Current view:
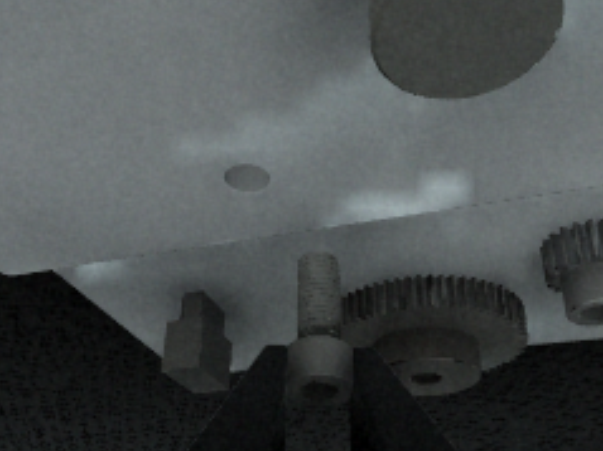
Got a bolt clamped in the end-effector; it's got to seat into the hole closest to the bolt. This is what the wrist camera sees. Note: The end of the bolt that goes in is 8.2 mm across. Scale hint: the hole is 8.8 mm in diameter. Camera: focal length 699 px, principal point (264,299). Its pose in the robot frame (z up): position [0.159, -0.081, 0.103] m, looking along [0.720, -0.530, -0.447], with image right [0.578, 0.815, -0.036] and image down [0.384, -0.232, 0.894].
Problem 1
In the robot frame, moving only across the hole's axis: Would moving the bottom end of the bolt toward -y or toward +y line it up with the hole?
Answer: -y
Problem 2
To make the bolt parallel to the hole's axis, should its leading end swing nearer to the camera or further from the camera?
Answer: nearer
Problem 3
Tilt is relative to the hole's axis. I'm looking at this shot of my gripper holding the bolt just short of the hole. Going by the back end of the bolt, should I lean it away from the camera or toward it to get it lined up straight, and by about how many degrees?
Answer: Away from the camera, 7°
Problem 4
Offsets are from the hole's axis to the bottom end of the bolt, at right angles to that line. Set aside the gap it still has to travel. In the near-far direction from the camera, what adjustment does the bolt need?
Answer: Move it nearer the camera.
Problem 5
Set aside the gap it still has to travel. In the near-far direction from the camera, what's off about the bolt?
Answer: It's too far from the camera.
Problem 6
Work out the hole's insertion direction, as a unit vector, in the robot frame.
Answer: [0.00, 0.00, -1.00]
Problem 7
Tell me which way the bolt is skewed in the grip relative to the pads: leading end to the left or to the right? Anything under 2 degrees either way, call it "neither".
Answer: neither
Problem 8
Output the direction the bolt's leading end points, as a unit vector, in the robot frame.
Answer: [0.09, -0.07, -0.99]
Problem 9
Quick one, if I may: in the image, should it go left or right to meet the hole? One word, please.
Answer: left
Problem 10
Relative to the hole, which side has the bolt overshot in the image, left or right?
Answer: Right
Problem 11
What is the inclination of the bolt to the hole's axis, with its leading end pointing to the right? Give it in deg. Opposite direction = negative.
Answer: 0
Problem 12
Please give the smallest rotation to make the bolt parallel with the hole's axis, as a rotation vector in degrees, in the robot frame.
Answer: [4, 5, 0]
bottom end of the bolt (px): (318,263)
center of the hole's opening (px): (247,179)
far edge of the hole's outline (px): (247,192)
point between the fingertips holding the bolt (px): (325,357)
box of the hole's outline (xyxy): [224, 165, 269, 192]
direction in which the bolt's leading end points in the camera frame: [0.04, -0.84, 0.55]
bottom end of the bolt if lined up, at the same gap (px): (243,240)
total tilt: 7 degrees
